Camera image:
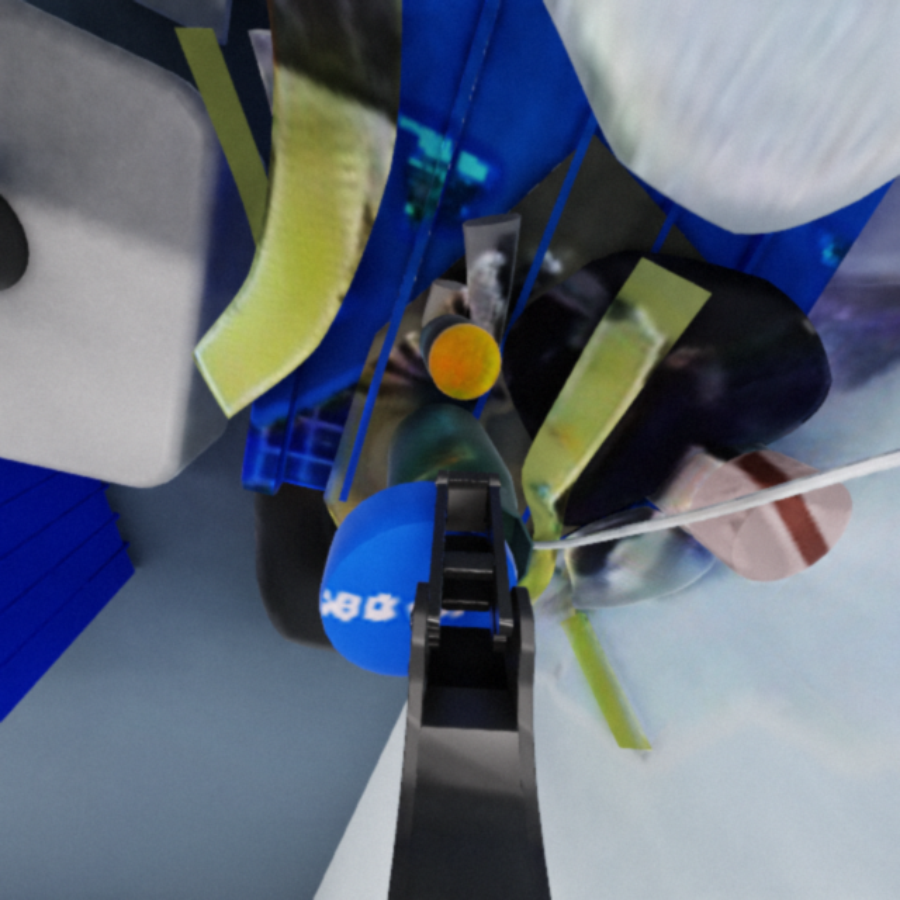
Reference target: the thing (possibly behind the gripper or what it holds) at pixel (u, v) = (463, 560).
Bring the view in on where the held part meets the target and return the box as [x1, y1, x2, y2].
[260, 380, 700, 820]
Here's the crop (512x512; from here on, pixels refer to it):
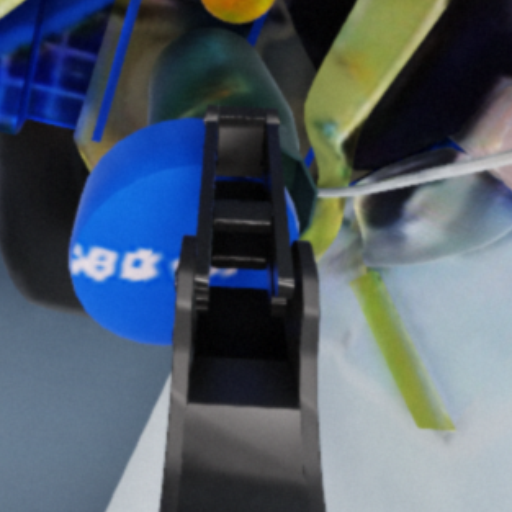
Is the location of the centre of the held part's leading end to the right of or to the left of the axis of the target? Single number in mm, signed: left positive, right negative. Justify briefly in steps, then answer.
Leading end at (184, 208), target at (236, 210)
Gap along the axis ≈ 8.7 mm
Pushed straight on, it lands at (182, 193)
Its miss has a component of 50.3 px left
Scale that way ≈ 2.56 px/mm
Offset = 50.3 / 2.56 = 19.6 mm
Answer: 19.6
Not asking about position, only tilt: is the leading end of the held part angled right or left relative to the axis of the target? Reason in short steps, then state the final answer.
Leading end at (184, 208)
10 mm back along its center line: (187, 226)
If it were straight, that would be at (185, 226)
The difference has a component of 1.5 px right
At about 2.91 px/mm, that's 1.5 / 2.91 = 0.5 mm
Its tail end leans asin(0.5 / 10) = 3° that way, so its leading end points left
Answer: left
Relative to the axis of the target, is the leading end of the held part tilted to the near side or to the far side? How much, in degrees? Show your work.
If it were straight, the held part would be seen about 39° from end-on
It's seen about 38° from end-on
Its tail end leans 39 - 38 = 1° to the near side, so its leading end points to the far side
Answer: 1 degree to the far side
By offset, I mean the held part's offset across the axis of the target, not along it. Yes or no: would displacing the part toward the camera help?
No
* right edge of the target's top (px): (318, 194)
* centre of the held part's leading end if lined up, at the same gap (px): (240, 225)
